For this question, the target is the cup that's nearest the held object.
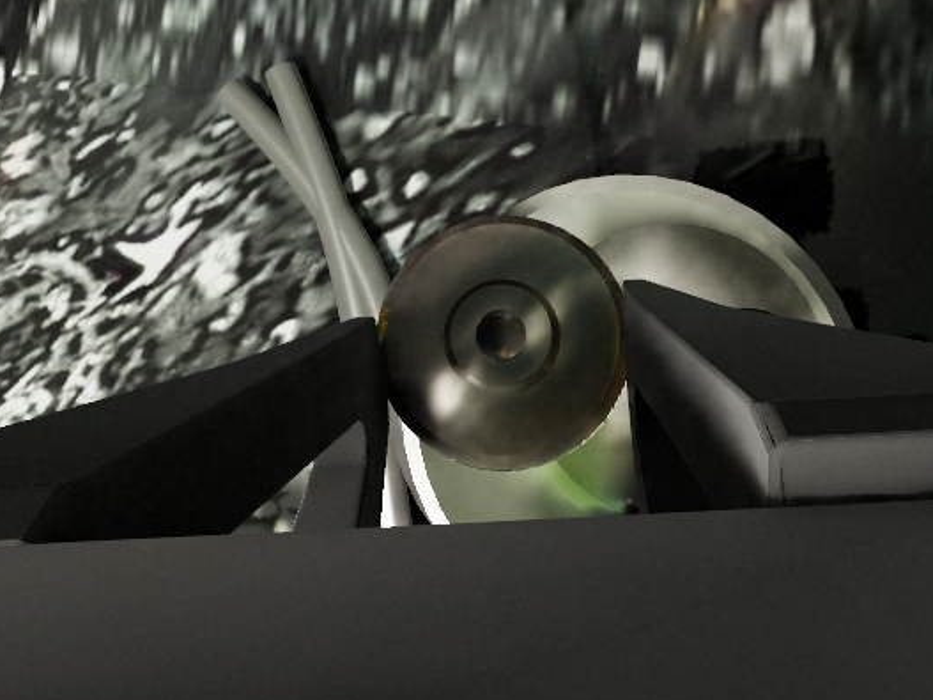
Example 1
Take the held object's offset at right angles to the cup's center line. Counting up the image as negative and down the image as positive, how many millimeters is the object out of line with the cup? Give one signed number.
-8.7 mm
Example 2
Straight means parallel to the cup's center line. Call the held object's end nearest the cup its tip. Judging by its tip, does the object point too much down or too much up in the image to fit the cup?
down
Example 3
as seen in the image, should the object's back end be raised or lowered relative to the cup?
it should be lowered.
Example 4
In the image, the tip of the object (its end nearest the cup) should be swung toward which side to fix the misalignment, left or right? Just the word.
right
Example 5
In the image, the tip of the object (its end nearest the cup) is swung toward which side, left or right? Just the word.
left
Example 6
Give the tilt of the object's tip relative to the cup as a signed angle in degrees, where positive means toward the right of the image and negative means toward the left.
-10°
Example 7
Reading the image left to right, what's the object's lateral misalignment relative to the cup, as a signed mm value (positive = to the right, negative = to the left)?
-13.7 mm
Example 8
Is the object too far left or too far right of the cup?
left
